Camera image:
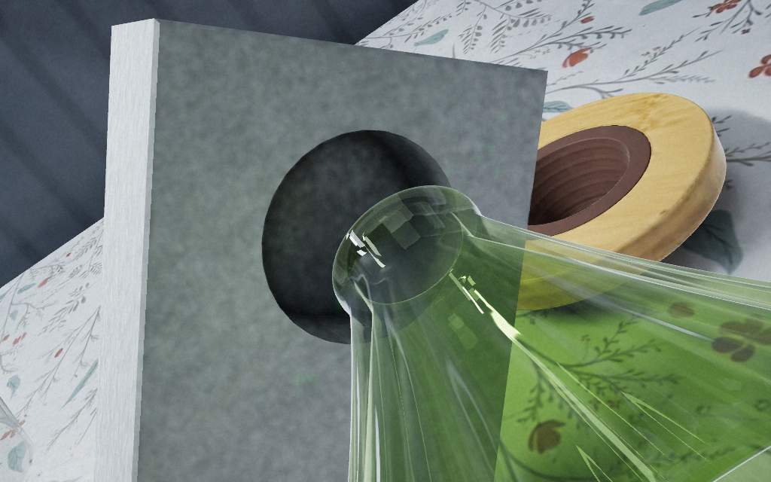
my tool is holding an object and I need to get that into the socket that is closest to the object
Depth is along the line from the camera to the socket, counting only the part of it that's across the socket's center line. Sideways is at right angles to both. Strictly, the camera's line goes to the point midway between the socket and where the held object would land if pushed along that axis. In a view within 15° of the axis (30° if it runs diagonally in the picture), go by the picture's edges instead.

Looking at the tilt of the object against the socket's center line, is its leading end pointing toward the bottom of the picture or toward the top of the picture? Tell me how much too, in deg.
20° up
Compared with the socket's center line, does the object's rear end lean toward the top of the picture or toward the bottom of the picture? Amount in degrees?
20° down
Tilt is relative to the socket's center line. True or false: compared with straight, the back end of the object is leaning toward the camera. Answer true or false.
false
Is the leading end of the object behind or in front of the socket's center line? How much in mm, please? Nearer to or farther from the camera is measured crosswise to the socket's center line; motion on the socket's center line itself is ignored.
6 mm behind
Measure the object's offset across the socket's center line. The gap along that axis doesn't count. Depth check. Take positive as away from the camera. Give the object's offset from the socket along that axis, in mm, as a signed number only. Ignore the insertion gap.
+6
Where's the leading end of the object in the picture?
(406, 252)
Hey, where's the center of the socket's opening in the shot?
(366, 239)
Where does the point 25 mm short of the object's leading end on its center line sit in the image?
(473, 341)
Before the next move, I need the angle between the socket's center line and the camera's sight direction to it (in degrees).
29
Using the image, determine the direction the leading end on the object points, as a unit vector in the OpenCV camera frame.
[-0.42, -0.57, 0.71]
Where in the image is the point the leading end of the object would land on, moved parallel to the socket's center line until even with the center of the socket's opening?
(392, 246)
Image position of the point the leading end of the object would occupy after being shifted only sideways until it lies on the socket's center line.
(379, 245)
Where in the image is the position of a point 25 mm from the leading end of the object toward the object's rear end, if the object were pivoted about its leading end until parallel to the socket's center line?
(482, 286)
